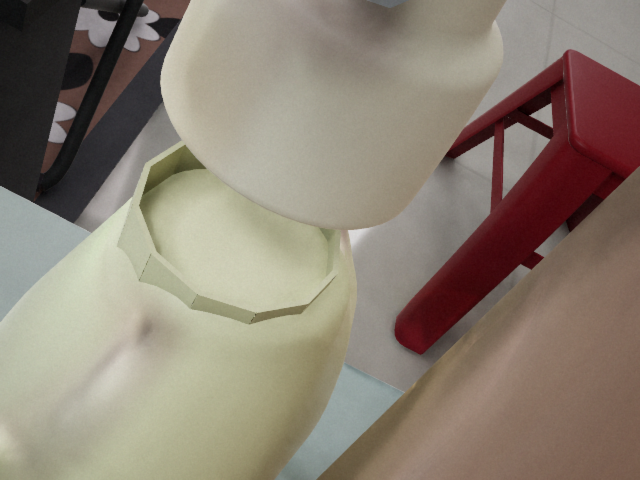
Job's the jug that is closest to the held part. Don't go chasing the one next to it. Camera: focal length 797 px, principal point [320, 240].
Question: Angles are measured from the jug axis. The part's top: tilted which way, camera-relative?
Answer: Away from the camera.
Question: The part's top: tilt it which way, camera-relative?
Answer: Toward the camera.
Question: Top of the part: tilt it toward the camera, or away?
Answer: Toward
